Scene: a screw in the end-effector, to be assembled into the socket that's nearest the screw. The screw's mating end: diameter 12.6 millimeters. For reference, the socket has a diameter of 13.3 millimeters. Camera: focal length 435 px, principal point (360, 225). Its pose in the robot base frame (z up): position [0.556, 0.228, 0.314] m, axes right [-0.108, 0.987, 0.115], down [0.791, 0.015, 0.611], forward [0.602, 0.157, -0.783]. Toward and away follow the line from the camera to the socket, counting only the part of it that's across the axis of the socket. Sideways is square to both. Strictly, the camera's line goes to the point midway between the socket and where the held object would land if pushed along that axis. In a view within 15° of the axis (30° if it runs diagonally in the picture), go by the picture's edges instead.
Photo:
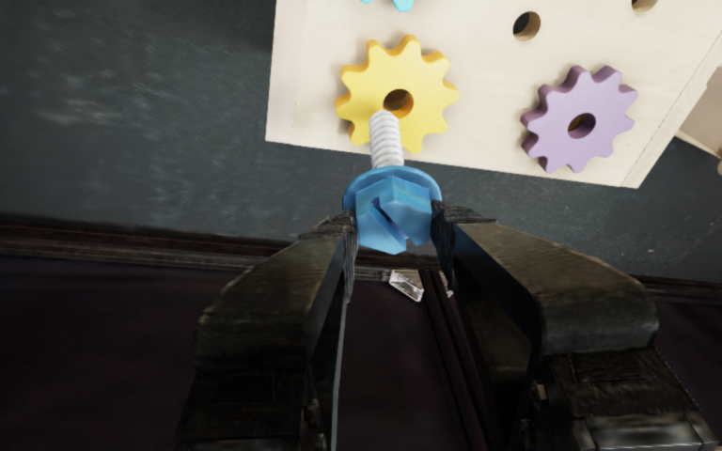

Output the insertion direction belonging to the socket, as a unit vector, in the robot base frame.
[0.00, 0.00, -1.00]

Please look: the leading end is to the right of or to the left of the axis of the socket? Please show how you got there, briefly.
Leading end at (381, 120), socket at (398, 104)
Gap along the axis ≈ 9.6 mm
Pushed straight in, it lands at (378, 111)
Its miss has a component of 21.1 px to the left
Scale that way ≈ 2.35 px/mm
Offset = 21.1 / 2.35 = 9.0 mm
Answer: Left

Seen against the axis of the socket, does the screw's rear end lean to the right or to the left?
Left

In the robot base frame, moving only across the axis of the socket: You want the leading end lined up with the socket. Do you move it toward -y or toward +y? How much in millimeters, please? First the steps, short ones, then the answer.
Move to the right ≈ 9.0 mm, along [-0.49, 0.87, 0.00]
Move further from the camera ≈ 0.7 mm, along [0.87, 0.49, 0.00]
y: 9.0 × 0.87 + 0.7 × 0.49 = 8.2 mm
Answer: 8.2 mm +y

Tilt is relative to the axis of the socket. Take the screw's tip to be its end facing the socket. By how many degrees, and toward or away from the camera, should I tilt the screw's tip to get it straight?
9 degrees, away from the camera.

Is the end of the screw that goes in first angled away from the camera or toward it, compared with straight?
toward
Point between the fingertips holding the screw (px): (392, 213)
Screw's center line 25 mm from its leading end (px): (385, 160)
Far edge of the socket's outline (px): (403, 117)
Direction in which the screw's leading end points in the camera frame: [-0.03, -0.76, 0.65]
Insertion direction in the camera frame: [-0.12, -0.61, 0.78]
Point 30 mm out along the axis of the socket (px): (412, 135)
